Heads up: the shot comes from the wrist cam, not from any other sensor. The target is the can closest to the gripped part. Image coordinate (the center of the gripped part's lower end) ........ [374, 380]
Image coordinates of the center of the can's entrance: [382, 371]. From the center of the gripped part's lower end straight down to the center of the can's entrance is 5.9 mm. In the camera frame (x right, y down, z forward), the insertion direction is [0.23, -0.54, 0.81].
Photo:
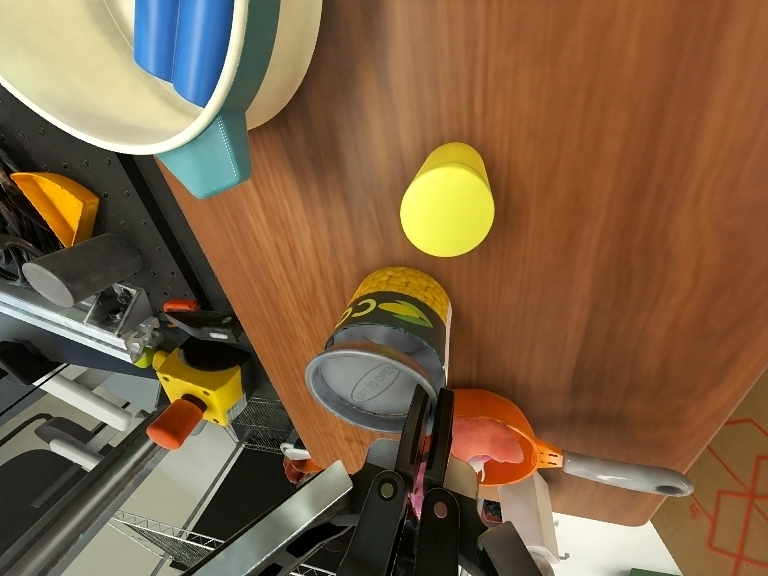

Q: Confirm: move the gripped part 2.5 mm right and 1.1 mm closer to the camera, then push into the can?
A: No. Tilt the gripped part's rear end 6 deg closer to the camera, pivoting on its leading end. Then make that move, and push it straight in.
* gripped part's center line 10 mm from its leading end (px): [369, 399]
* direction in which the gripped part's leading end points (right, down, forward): [0.23, -0.62, 0.75]
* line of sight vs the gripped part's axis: 59 deg
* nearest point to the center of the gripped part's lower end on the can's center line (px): [379, 381]
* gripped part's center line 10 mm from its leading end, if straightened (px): [369, 397]
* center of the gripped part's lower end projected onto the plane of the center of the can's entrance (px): [377, 371]
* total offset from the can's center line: 2.7 mm
